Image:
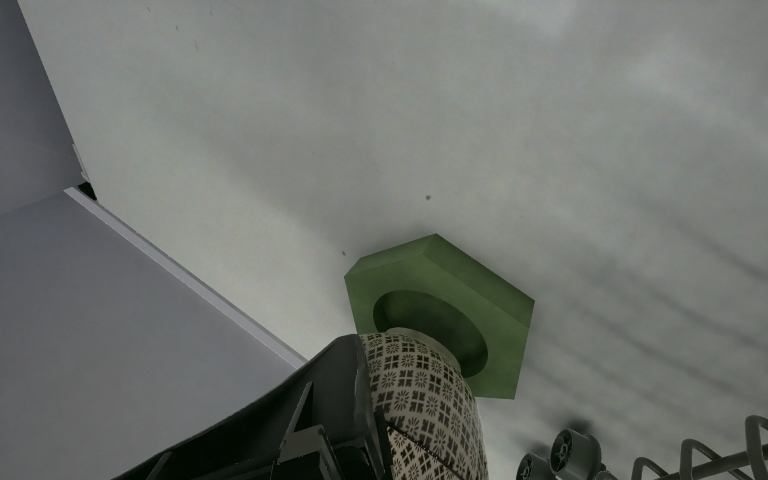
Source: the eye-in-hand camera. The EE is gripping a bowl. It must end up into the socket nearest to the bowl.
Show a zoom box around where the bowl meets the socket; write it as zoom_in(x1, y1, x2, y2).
zoom_in(330, 220, 550, 440)
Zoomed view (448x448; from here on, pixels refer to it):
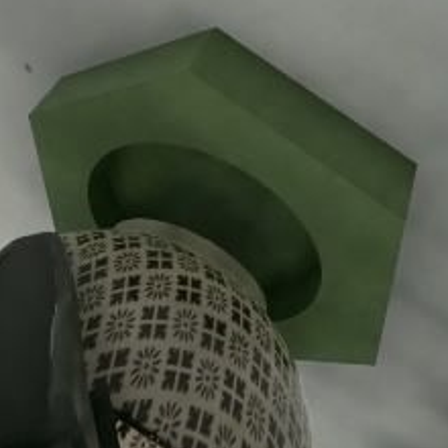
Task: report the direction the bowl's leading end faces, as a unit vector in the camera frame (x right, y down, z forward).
[0.47, -0.62, 0.63]
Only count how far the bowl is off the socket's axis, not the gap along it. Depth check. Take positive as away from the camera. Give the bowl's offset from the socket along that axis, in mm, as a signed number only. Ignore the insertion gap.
+10.4
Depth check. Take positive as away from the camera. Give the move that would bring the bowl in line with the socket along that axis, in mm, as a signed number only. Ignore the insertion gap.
-10.4
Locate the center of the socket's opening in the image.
(195, 238)
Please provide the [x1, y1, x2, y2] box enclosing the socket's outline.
[88, 142, 321, 323]
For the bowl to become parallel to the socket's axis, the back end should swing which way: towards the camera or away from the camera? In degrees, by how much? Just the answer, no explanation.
towards, 6°
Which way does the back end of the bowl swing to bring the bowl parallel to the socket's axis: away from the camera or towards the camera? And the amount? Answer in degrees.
towards, 6°
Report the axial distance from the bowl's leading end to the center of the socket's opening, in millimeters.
6.2 mm
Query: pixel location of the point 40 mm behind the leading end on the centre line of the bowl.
(128, 393)
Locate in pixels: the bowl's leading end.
(185, 272)
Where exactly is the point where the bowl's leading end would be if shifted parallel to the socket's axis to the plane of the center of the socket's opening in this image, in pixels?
(192, 257)
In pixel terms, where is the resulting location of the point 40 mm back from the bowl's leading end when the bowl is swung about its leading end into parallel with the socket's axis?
(129, 387)
